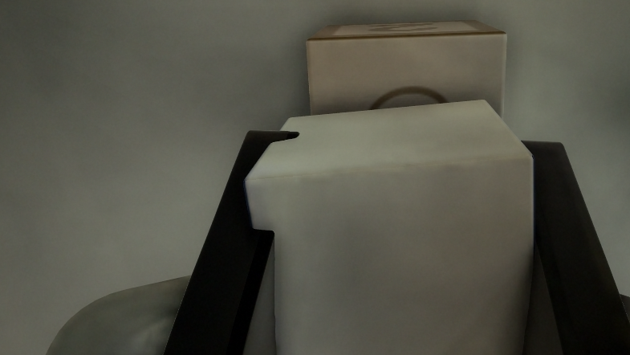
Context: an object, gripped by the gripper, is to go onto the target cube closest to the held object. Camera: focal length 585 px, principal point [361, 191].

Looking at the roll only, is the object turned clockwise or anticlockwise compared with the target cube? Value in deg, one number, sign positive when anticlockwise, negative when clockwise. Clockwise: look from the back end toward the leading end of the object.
+4
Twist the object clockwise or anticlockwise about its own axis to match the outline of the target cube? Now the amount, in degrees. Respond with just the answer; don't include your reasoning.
clockwise, 4°
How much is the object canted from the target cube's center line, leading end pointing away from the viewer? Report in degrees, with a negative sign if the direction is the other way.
0
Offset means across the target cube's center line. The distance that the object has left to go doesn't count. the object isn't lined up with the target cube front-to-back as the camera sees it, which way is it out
back, away from the camera
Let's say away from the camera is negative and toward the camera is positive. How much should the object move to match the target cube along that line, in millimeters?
+10.0 mm
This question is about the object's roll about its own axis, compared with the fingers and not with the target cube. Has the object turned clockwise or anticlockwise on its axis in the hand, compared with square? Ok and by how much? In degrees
anticlockwise, 7°
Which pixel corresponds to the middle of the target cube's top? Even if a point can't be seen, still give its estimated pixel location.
[406, 133]
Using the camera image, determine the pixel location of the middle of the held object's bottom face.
[393, 201]
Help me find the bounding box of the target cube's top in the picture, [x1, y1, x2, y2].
[304, 30, 509, 224]
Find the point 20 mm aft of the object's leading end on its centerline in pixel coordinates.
[396, 257]
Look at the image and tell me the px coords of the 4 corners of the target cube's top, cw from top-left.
[304, 37], [509, 30], [500, 221], [316, 224]
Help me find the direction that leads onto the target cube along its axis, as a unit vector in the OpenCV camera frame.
[0.04, -0.34, 0.94]
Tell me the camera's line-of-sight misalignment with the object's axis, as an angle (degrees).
21°
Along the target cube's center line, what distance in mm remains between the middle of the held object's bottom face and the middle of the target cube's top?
Can't tell exactly when looking along the axis: roughly 0 to 10 mm. A side view would settle it.
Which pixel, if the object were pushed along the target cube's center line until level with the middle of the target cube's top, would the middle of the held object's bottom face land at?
[393, 195]
